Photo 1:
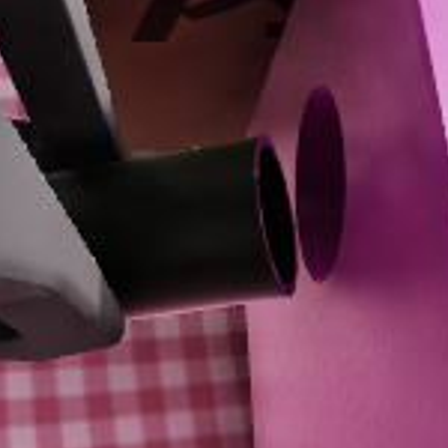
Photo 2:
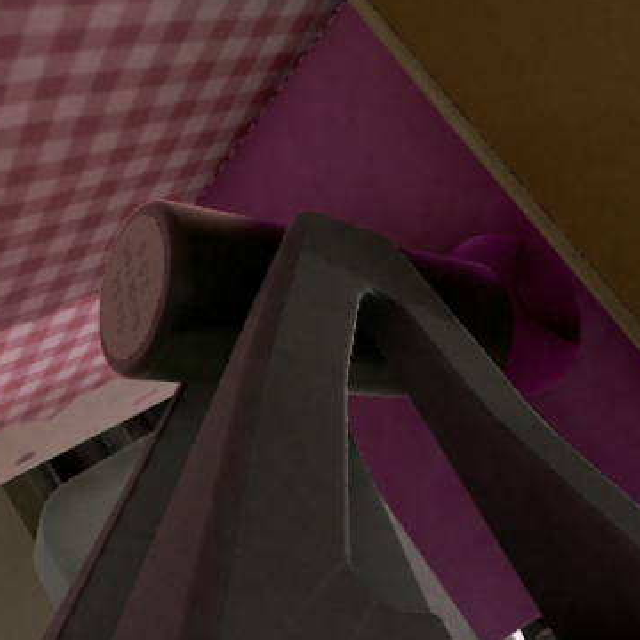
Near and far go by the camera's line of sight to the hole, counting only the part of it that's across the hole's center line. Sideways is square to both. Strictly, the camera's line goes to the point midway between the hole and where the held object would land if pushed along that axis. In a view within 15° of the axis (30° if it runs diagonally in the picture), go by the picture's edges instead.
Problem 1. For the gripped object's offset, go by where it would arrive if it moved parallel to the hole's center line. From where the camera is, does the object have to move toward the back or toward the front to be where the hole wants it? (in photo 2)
front

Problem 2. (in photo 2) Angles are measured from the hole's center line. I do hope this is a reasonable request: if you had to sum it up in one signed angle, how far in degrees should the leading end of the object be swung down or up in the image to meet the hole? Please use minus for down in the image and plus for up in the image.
+25°

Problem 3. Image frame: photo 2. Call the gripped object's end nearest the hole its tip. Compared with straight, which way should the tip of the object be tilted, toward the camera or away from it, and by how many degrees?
Away from the camera, 5°

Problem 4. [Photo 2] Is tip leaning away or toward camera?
toward
